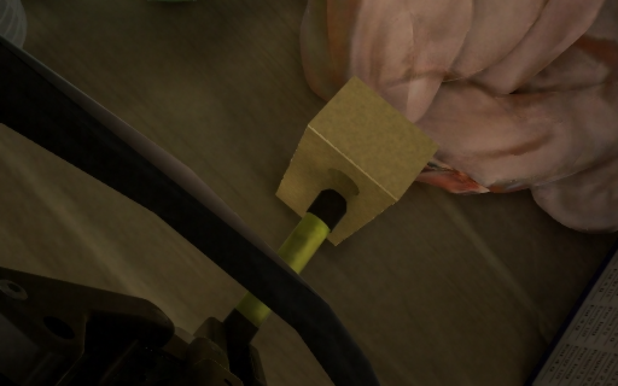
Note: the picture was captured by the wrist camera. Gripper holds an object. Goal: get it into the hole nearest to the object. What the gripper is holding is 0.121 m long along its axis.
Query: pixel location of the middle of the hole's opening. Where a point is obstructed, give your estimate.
(343, 181)
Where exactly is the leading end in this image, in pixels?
(338, 196)
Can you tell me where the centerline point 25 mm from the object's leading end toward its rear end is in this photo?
(299, 242)
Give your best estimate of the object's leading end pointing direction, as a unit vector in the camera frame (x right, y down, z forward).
[0.63, -0.73, 0.26]
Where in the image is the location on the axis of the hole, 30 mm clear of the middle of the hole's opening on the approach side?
(296, 237)
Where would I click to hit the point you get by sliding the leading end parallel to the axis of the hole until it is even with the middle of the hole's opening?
(343, 190)
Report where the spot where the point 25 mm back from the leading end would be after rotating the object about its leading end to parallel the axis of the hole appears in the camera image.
(300, 241)
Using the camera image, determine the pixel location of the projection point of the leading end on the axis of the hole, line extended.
(338, 187)
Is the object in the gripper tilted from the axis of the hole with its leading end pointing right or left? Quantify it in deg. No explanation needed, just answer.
0°
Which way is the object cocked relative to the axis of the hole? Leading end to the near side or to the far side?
Near side
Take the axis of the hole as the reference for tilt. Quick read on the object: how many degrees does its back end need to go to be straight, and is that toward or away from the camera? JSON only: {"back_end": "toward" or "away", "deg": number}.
{"back_end": "toward", "deg": 5}
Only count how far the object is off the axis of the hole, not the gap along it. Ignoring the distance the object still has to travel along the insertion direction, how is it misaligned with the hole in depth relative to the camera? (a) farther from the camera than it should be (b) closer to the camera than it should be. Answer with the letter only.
a
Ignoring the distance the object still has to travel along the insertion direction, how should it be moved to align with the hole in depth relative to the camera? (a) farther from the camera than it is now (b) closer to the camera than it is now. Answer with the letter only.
b
